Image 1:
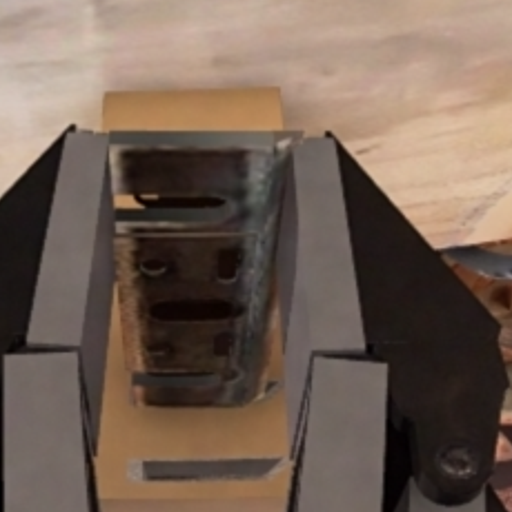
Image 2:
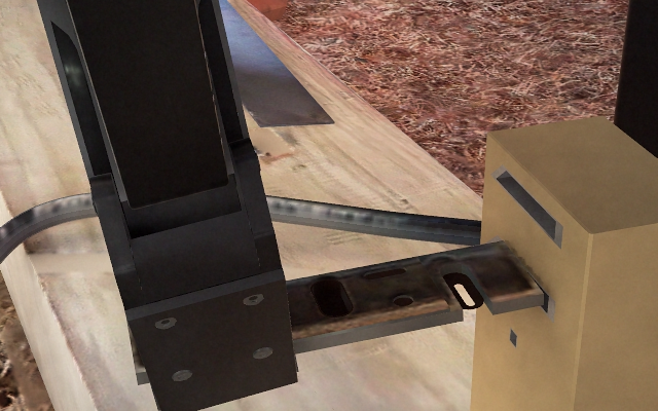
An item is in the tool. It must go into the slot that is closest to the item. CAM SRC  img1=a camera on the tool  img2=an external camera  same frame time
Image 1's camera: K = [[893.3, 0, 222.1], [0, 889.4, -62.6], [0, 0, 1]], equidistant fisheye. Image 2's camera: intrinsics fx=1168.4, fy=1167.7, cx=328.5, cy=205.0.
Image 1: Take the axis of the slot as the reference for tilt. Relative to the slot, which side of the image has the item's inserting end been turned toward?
Left
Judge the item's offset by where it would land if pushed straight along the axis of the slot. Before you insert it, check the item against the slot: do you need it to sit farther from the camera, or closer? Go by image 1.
Farther
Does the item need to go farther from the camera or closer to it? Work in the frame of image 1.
Farther from the camera, by 2.6 mm.
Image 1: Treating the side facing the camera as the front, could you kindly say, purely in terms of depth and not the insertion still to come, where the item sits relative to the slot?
In front of it
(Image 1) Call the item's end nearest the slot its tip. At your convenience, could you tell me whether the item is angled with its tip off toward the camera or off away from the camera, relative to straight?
Toward
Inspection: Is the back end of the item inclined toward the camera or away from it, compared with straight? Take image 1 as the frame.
The back end is inclined 3° away from the camera.
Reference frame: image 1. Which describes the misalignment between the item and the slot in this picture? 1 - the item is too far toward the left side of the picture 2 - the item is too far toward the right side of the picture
1
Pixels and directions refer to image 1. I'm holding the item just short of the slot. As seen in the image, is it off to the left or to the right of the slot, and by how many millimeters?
To the left, 2.6 mm
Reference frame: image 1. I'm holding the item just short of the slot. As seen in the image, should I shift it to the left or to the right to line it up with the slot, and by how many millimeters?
To the right, 2.6 mm
